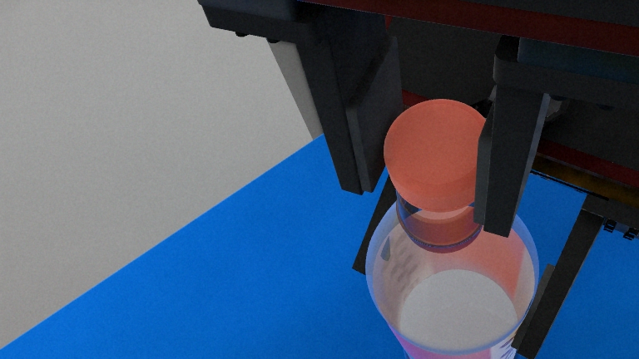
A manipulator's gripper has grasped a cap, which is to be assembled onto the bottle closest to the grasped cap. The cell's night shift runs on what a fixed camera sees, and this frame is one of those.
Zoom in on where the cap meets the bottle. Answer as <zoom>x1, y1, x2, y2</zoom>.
<zoom>370, 90, 530, 250</zoom>
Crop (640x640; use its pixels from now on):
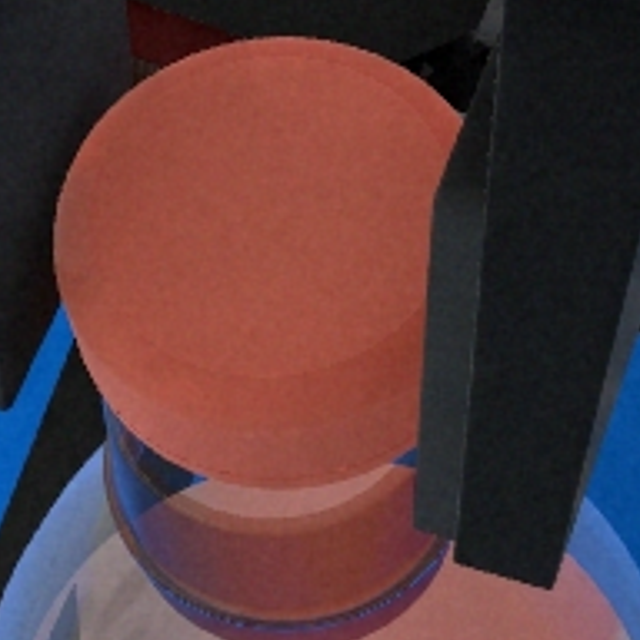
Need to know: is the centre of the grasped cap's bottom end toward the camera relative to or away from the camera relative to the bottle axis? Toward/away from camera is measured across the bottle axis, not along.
Away
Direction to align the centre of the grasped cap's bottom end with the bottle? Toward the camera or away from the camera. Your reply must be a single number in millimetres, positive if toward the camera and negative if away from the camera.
3.4
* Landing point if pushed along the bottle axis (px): [287, 337]
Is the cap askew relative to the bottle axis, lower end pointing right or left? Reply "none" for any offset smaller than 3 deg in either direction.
none
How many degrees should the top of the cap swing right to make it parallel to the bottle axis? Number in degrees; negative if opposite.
1
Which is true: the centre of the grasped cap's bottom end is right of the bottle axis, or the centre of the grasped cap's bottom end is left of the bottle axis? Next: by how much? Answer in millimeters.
Right, 1.5 mm
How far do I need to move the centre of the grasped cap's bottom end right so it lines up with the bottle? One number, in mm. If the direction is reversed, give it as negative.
-1.5
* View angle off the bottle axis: 28 deg
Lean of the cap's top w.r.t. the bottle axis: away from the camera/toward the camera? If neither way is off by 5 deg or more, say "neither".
neither
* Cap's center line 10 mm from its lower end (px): [273, 244]
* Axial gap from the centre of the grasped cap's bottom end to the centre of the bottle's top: 4.9 mm
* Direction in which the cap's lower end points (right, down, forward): [0.24, 0.41, 0.88]
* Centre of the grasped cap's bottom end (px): [283, 305]
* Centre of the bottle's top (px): [272, 380]
